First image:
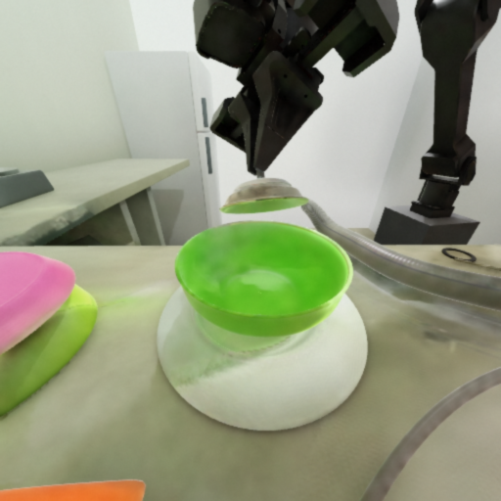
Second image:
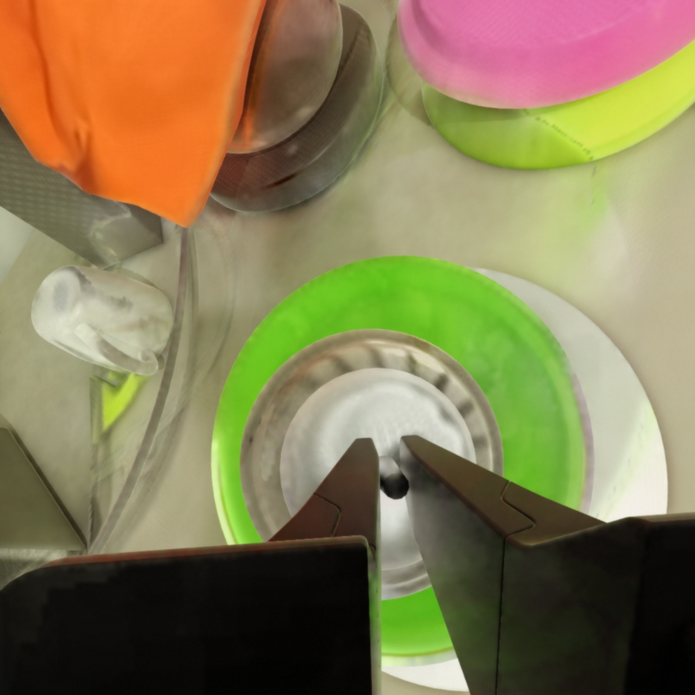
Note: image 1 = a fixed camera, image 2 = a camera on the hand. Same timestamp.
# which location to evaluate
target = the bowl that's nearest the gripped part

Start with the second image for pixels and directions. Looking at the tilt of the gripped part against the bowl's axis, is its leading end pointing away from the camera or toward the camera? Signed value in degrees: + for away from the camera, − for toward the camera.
+26
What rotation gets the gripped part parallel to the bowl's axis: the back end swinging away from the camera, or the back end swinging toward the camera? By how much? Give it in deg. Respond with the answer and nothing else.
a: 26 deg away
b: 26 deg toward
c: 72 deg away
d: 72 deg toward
a
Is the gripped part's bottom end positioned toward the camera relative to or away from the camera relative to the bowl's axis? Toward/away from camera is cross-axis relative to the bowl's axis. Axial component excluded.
Toward
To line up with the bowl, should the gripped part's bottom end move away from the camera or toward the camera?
Away
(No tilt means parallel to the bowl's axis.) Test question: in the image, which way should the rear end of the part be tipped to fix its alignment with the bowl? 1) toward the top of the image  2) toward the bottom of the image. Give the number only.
1
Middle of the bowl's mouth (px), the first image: [262, 252]
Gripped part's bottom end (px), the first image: [263, 207]
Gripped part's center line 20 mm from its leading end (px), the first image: [261, 186]
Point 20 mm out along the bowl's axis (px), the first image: [263, 233]
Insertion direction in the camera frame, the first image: [0.00, 0.87, 0.50]
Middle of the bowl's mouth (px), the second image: [370, 436]
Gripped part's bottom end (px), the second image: [373, 459]
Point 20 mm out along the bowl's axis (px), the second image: [351, 432]
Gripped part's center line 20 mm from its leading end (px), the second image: [381, 468]
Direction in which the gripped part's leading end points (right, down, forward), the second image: [-0.05, 0.12, 0.99]
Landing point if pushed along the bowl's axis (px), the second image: [405, 462]
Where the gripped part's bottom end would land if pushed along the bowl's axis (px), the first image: [262, 243]
